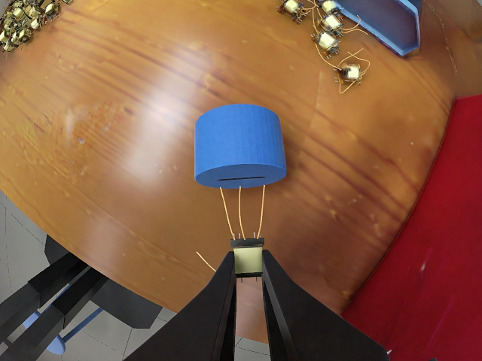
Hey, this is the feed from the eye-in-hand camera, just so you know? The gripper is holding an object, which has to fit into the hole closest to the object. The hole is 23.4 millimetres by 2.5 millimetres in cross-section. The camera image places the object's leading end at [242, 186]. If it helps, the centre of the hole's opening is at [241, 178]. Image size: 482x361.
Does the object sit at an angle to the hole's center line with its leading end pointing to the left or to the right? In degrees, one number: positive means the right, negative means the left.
1
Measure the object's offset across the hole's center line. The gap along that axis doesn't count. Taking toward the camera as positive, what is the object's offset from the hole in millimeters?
12 mm
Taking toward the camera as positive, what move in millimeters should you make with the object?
-12 mm
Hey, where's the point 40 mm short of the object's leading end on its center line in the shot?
[246, 266]
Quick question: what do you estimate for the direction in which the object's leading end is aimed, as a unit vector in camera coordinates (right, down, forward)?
[-0.05, -0.97, 0.24]
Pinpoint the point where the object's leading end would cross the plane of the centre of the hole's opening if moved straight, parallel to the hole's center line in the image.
[241, 172]
